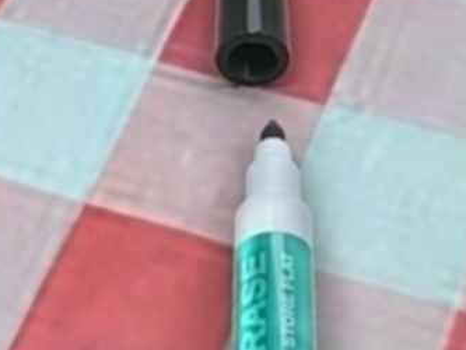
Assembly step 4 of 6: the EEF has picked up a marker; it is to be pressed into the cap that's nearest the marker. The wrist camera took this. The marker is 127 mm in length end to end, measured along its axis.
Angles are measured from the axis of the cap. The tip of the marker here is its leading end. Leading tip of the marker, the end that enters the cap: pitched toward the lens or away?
Away

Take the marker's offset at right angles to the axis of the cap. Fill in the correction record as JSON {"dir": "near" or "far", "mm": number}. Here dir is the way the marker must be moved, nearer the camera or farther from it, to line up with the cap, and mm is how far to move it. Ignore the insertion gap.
{"dir": "far", "mm": 2.3}

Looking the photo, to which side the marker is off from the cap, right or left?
Right
